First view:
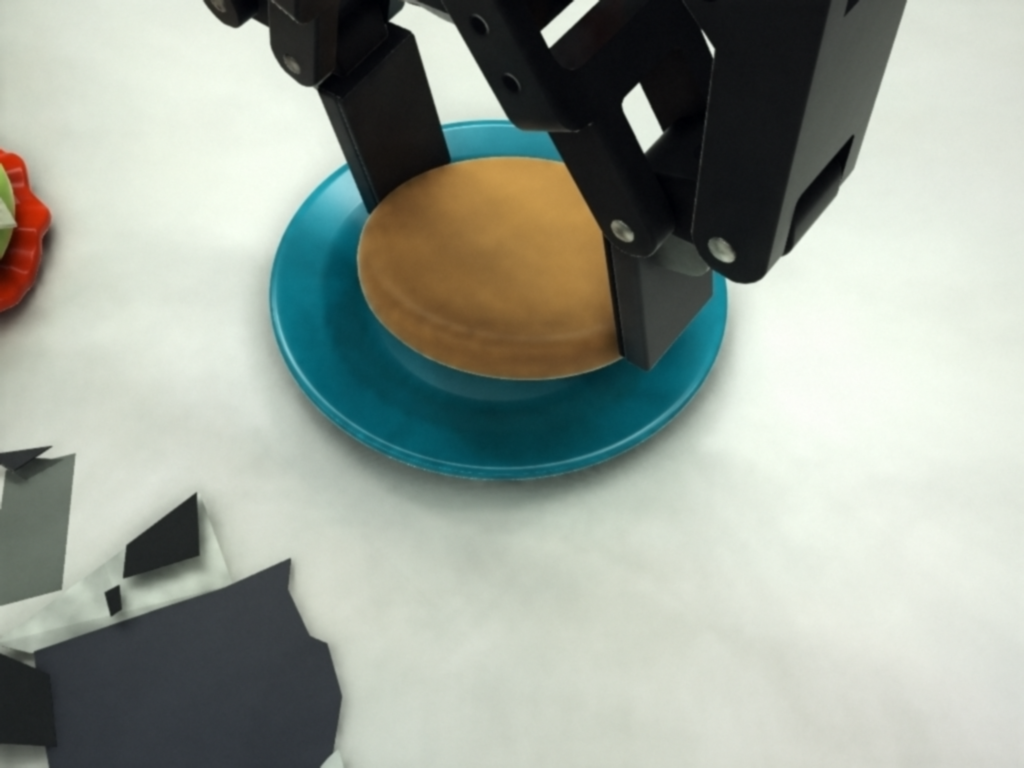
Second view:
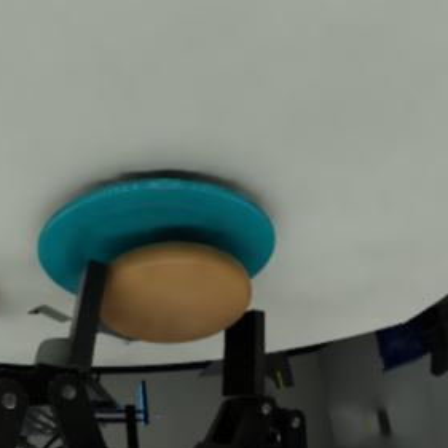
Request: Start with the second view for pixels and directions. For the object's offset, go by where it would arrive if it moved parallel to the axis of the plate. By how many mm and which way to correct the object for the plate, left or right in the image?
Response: 5.7 mm left
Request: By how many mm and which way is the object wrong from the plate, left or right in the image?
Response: 5.7 mm right
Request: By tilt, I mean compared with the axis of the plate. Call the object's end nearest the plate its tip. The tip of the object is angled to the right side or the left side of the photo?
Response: It is angled to the right side.
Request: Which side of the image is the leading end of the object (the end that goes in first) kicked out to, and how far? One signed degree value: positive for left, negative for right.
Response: -2°
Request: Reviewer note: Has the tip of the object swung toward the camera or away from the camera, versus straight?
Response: The tip has swung 11° away from the camera.
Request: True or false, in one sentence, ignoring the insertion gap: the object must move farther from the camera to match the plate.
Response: False, it must not move farther from the camera.
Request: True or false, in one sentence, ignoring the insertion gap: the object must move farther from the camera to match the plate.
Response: False, it must not move farther from the camera.
